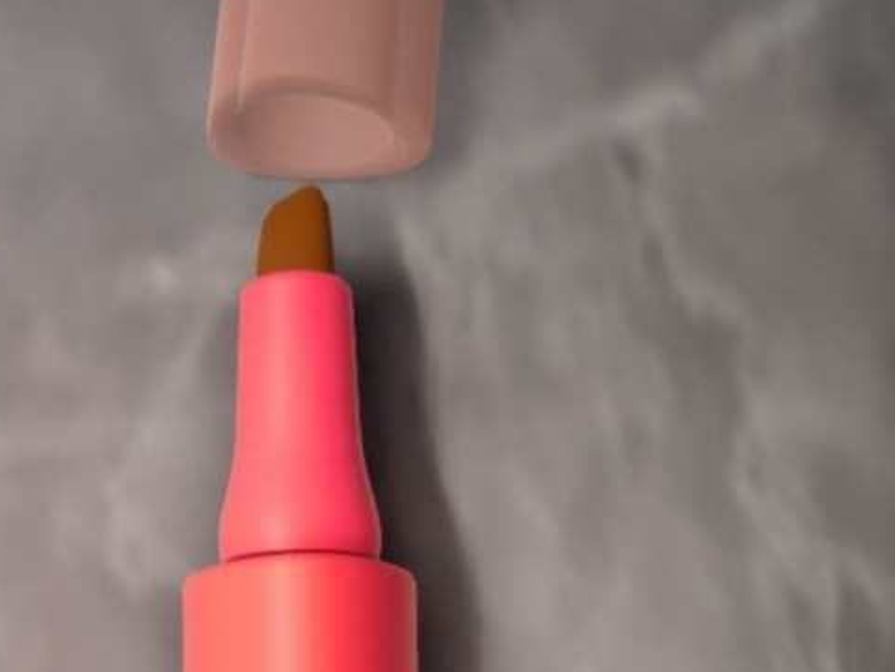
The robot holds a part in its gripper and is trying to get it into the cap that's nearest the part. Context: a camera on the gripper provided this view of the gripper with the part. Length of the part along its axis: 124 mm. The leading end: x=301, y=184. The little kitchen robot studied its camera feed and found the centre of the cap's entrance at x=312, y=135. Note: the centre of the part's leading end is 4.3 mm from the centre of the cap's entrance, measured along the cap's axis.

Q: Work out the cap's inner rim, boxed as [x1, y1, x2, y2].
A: [235, 97, 390, 169]
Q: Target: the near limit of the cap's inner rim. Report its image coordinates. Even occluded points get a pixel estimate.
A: x=316, y=97
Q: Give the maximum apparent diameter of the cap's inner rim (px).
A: 155 px
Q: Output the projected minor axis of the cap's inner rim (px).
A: 71 px
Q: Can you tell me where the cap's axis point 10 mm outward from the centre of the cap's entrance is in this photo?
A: x=298, y=277
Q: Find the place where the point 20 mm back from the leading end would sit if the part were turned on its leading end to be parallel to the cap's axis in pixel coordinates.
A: x=272, y=477
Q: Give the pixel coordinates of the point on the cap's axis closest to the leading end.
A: x=306, y=196
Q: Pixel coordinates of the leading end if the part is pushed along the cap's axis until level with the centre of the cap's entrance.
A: x=307, y=122
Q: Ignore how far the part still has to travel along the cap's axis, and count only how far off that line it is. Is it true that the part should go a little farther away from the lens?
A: Yes
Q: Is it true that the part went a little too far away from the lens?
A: No
